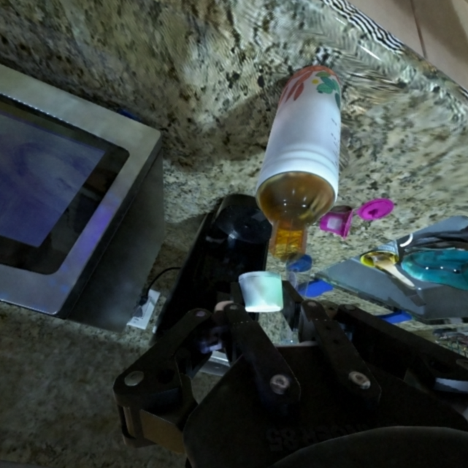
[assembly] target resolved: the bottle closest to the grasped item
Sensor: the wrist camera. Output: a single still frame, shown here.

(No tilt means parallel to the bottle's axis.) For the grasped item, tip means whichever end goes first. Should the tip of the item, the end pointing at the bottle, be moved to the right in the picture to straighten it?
Yes
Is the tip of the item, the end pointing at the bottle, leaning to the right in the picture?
No
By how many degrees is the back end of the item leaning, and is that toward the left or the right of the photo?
12°, toward the right.
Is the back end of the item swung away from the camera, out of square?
Yes
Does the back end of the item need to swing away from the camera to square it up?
No
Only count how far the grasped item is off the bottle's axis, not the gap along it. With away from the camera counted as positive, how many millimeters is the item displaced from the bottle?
8 mm
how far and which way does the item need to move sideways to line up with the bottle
16 mm right
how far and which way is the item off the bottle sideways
16 mm left
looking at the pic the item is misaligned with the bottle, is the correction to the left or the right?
to the right
